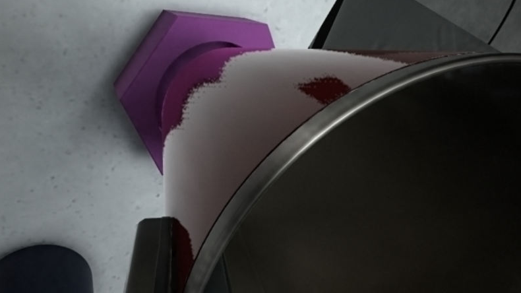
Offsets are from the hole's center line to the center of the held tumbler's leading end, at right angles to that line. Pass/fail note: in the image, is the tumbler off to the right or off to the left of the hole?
Off to the left
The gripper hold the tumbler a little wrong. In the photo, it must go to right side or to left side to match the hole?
Right side
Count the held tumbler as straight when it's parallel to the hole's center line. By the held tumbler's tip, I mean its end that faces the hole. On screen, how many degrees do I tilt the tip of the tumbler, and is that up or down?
7°, up
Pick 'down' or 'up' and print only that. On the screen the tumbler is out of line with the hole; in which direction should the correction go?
down
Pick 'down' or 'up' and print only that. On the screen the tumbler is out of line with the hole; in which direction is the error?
up
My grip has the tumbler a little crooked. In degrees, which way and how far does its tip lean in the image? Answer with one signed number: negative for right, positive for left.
-8°
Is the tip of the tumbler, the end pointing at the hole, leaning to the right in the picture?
Yes
